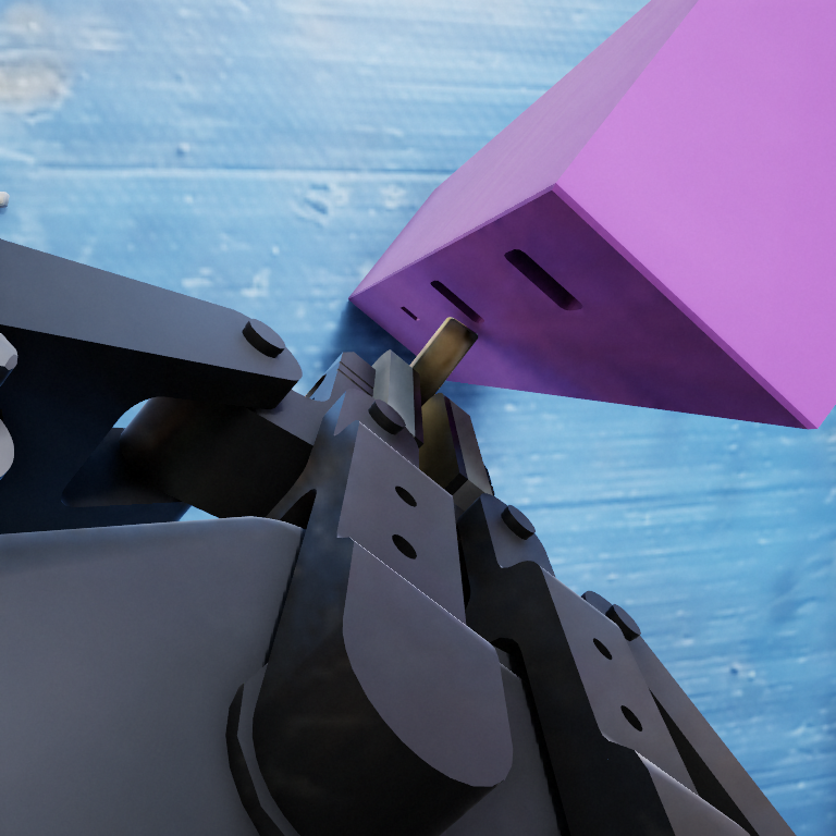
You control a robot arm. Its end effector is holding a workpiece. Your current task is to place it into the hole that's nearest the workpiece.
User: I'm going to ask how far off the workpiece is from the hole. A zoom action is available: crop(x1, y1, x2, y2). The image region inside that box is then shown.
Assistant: crop(380, 250, 520, 390)
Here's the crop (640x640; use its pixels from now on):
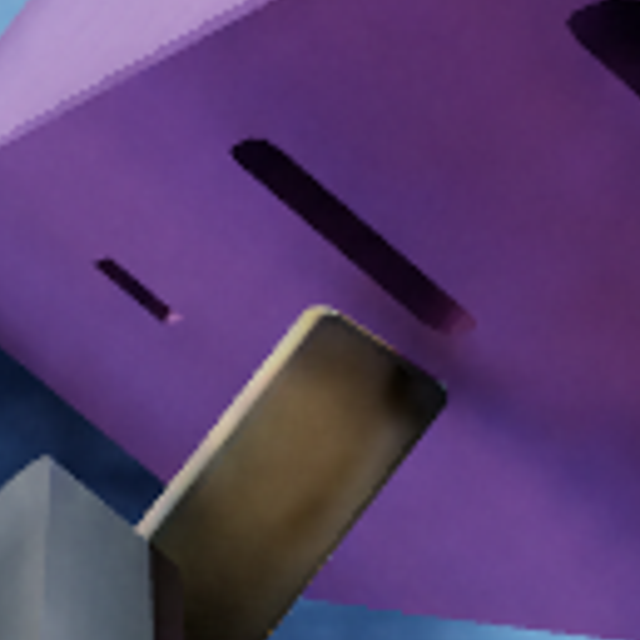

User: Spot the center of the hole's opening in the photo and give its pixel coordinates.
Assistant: (352,237)

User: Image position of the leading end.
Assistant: (391,339)

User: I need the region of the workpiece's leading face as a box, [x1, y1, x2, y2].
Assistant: [320, 284, 461, 395]

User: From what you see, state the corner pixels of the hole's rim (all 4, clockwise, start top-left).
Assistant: (221,149), (262,133), (487,328), (436,335)

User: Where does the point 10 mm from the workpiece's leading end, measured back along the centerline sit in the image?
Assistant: (244,529)

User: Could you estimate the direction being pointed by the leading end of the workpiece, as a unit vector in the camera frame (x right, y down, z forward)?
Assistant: [0.61, -0.79, 0.08]

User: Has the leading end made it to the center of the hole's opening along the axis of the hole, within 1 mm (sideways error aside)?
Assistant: Yes

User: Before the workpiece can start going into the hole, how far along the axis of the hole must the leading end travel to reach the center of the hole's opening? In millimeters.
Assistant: 0.5 mm

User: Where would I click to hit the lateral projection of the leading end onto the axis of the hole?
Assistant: (344,247)

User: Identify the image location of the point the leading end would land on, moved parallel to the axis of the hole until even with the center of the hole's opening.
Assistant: (398,330)

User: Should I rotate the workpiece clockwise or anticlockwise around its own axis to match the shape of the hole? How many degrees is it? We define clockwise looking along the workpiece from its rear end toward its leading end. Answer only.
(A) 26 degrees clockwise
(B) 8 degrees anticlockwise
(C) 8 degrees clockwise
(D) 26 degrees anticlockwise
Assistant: B

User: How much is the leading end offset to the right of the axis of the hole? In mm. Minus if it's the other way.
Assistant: +3.7

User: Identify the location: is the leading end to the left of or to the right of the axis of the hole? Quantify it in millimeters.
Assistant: Right, 3.7 mm

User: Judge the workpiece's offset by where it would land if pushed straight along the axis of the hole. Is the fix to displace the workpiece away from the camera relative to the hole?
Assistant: No

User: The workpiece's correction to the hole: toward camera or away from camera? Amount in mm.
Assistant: Toward camera, 8.3 mm.

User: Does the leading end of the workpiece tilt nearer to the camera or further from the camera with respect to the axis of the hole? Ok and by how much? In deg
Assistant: Further, 1 degree

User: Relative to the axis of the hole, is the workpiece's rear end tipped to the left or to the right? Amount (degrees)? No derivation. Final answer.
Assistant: 0 degrees

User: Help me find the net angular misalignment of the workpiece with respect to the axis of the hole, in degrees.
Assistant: 1 degree
